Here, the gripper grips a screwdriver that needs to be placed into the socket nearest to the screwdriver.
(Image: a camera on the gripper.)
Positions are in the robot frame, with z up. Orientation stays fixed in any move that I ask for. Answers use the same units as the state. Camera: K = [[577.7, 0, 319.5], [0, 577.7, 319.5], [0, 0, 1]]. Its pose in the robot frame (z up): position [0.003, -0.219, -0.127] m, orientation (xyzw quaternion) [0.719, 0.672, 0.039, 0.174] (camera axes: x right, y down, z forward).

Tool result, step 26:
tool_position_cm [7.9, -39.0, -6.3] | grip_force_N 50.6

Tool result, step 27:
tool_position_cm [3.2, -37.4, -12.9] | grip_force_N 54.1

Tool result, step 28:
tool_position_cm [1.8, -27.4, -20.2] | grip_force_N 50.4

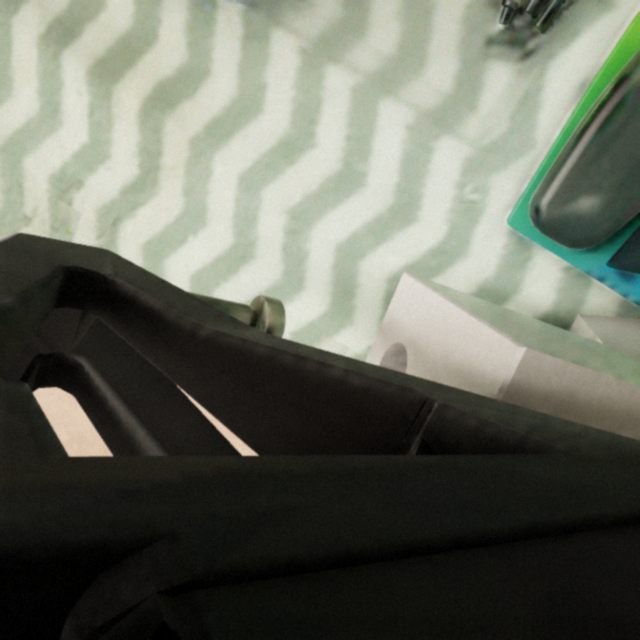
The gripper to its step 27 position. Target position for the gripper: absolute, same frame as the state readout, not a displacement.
[3.2, -37.4, -12.9]

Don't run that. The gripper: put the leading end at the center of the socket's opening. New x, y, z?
[3.0, -25.4, -21.0]
